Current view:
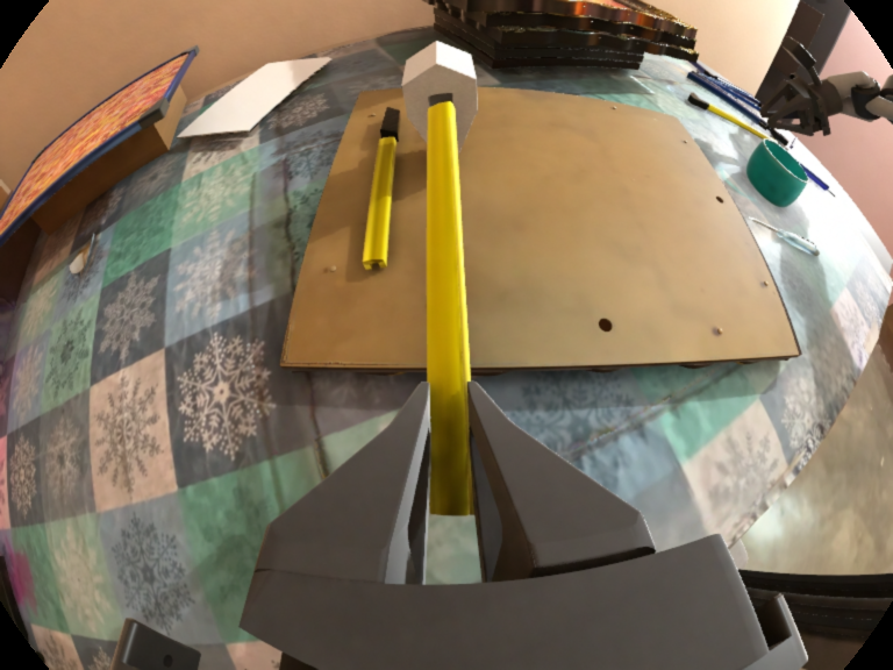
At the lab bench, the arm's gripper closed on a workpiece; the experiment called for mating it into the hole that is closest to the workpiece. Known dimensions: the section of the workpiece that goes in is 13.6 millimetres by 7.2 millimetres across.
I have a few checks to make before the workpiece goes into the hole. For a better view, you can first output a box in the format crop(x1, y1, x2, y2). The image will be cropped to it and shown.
crop(360, 50, 510, 200)
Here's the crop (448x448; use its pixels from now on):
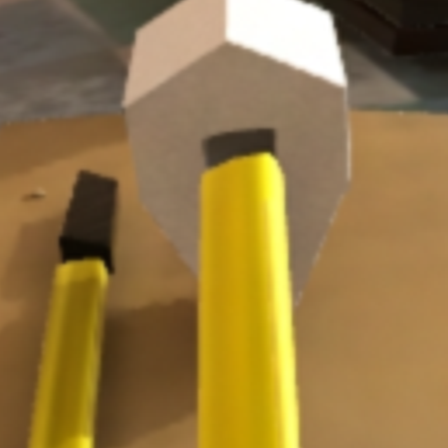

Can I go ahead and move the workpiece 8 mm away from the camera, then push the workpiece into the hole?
Not yet. Tilt the workpiece's back end 9 deg toward the camera, pivoting on its leading end. Turn it 17 deg clockwise, as seen from its back end. Then make that move, and push it straight in.

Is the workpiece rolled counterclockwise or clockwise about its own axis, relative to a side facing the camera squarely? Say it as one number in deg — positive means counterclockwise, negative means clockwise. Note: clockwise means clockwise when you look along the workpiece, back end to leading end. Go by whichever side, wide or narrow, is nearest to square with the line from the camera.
21
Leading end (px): [240, 173]
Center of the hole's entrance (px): [240, 147]
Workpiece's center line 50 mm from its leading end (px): [245, 380]
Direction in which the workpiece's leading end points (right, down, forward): [-0.02, -0.96, 0.28]
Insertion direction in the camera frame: [-0.02, -0.90, 0.43]
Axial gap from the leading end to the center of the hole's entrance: 27 mm
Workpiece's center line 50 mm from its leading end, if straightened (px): [243, 341]
